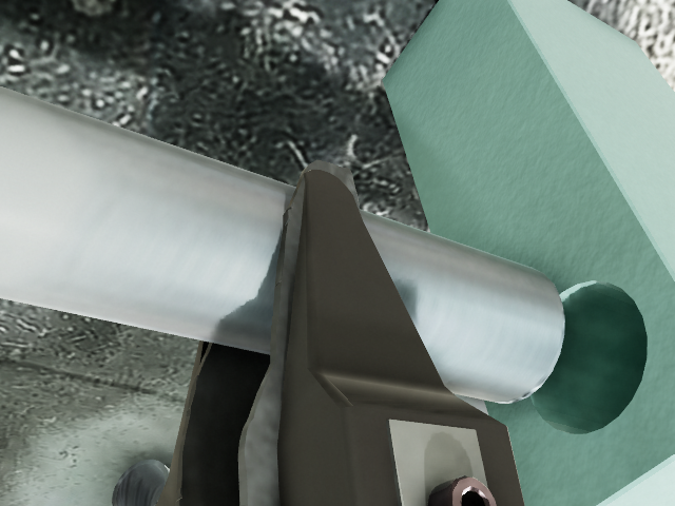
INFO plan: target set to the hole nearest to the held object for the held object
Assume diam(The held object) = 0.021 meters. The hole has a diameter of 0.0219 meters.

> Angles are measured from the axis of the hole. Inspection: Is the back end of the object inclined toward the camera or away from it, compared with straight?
The back end is inclined 3° toward the camera.
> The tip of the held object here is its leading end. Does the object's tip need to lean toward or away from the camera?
It needs to lean toward the camera.
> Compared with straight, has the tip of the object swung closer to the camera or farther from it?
farther
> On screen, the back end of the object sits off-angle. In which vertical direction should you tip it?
Up
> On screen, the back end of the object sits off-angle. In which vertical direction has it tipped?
Down
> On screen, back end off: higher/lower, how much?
Lower, 2°
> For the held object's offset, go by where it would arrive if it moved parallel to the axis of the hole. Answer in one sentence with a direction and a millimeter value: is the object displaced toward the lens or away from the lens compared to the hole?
It is displaced 11.6 mm away from the lens.
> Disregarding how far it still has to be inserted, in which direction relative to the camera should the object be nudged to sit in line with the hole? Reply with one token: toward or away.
toward
